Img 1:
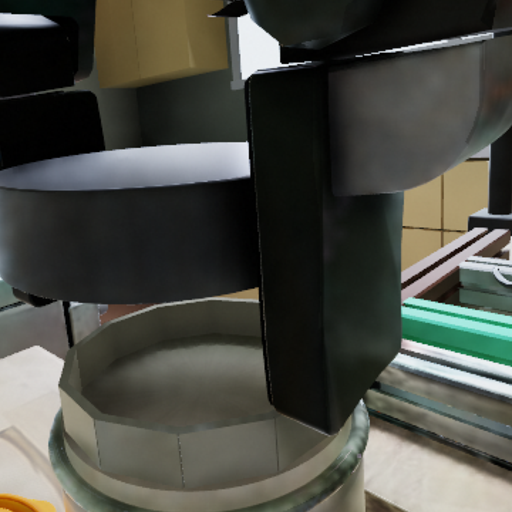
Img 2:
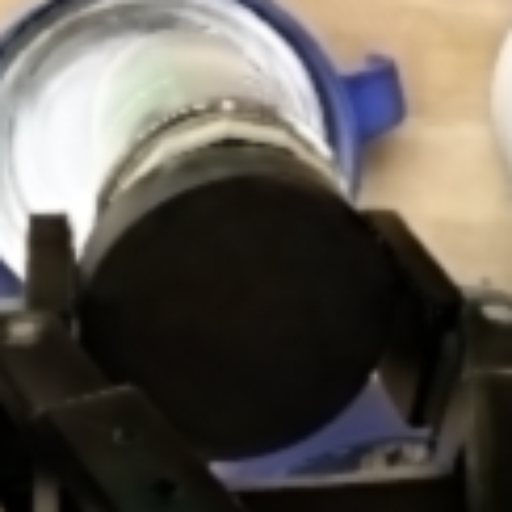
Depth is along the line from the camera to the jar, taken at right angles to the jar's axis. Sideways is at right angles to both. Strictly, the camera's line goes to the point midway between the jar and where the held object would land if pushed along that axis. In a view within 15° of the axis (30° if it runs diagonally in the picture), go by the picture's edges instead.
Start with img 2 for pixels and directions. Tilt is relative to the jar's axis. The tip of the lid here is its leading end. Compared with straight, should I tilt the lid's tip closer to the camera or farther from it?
Farther from the camera.
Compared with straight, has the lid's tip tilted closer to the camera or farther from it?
Closer to the camera.
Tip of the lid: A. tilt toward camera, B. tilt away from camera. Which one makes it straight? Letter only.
B
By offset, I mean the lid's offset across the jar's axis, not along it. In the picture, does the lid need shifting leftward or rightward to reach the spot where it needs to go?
It needs shifting rightward.
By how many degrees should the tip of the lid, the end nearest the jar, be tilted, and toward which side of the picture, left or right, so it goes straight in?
2° to the right
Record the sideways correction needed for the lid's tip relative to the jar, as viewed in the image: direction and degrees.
Right, 2°
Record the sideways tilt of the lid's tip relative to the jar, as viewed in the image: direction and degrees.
Left, 2°
